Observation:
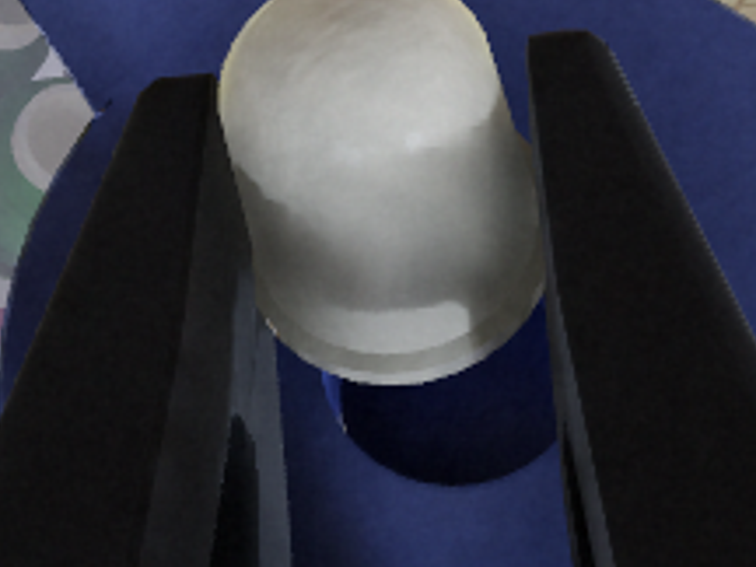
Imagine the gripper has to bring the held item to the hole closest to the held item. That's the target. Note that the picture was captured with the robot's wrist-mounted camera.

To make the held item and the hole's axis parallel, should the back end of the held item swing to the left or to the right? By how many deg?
1 degree right
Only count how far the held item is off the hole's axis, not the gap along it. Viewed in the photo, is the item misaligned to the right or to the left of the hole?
Left
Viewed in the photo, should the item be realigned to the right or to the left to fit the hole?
Right
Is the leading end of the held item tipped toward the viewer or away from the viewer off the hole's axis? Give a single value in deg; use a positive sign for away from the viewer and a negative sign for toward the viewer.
-7
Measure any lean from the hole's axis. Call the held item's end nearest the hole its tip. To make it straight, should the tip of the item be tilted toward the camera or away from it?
The tip should be tilted 7° away from the camera.
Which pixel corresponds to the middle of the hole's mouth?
(453, 353)
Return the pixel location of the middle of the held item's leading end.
(398, 238)
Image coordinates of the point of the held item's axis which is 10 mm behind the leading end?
(369, 142)
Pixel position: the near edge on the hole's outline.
(483, 483)
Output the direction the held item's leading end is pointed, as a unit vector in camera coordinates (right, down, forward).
[0.17, 0.41, 0.90]
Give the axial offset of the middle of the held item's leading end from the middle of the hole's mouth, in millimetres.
23.4
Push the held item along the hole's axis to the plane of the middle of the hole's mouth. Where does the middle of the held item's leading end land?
(428, 358)
